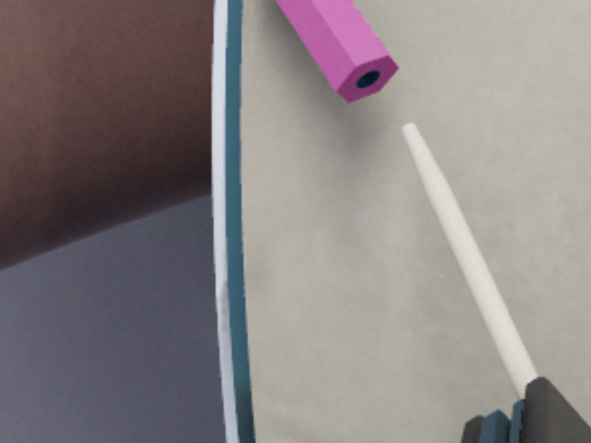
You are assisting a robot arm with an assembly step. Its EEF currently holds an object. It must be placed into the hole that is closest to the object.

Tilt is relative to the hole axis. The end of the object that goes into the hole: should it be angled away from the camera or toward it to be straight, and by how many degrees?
Toward the camera, 16°
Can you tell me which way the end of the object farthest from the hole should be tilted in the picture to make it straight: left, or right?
Right
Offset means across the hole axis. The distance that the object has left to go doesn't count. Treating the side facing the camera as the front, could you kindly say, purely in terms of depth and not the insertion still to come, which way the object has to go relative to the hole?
Toward the back
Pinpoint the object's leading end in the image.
(407, 127)
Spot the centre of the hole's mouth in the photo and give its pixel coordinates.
(368, 79)
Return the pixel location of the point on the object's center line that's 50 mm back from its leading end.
(500, 328)
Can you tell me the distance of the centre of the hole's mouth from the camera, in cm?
17.3 cm
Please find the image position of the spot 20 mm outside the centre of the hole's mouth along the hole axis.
(413, 147)
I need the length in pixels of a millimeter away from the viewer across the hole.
2.2
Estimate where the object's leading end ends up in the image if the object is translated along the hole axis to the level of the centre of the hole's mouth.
(367, 67)
